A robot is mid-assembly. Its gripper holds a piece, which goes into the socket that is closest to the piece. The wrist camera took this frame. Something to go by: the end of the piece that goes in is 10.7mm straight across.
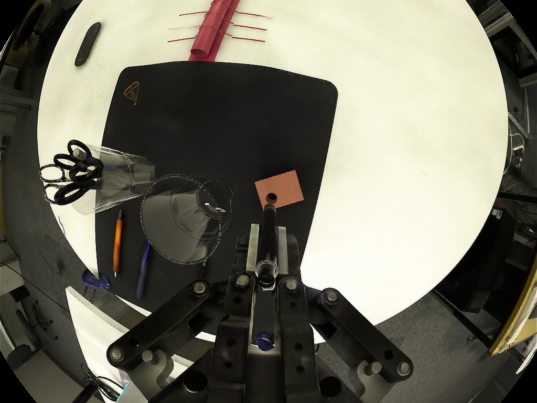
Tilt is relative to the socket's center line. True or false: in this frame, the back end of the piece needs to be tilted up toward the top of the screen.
True

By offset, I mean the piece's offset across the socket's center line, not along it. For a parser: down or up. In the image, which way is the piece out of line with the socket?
down

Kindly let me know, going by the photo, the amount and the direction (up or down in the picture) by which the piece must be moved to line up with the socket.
Up, 4.1 mm

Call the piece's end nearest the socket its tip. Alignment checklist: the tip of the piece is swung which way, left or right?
left
